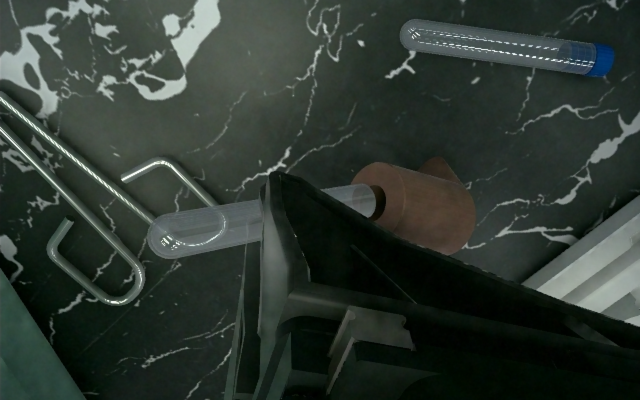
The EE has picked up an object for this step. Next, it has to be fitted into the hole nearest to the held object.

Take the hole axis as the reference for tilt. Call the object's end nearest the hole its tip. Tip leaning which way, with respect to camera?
Away from the camera.

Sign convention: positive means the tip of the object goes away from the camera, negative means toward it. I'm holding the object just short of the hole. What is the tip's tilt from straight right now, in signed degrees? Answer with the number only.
5

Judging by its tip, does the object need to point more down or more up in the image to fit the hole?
down

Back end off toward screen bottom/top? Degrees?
Toward screen bottom, 16°
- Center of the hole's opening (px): x=372, y=203
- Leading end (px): x=362, y=200
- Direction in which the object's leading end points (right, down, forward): [0.75, -0.13, 0.65]
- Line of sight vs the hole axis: 46°
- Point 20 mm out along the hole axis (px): x=329, y=194
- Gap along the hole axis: 4.4 mm
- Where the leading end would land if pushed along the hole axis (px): x=371, y=202
